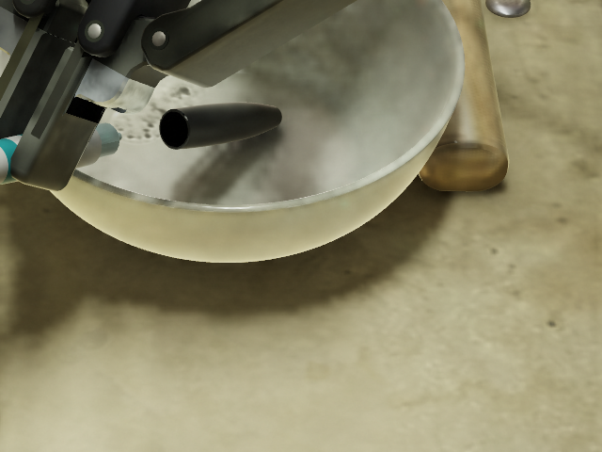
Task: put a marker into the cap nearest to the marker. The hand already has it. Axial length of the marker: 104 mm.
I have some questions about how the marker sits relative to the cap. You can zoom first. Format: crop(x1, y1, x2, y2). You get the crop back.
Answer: crop(60, 40, 240, 220)
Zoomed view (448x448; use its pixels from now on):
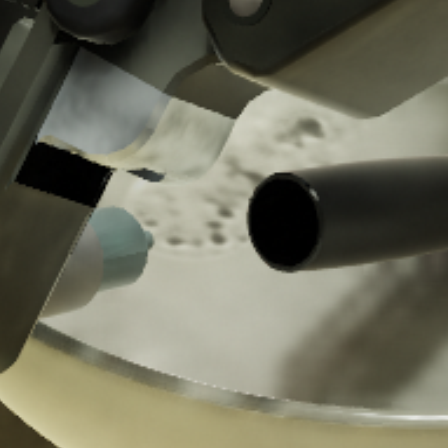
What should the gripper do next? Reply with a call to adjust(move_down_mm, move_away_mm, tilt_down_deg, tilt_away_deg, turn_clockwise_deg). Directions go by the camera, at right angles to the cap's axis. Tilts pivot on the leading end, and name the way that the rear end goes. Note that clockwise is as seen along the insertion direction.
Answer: adjust(0.1, 5.3, -3, 4, 0)
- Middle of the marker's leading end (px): [149, 239]
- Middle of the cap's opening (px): [284, 222]
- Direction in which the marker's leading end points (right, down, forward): [0.53, -0.17, 0.83]
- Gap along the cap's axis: 30 mm
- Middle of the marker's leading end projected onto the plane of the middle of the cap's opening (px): [317, 217]
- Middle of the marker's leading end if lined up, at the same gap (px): [115, 244]
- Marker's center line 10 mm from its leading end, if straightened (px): [91, 247]
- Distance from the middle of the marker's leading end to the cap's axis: 5 mm
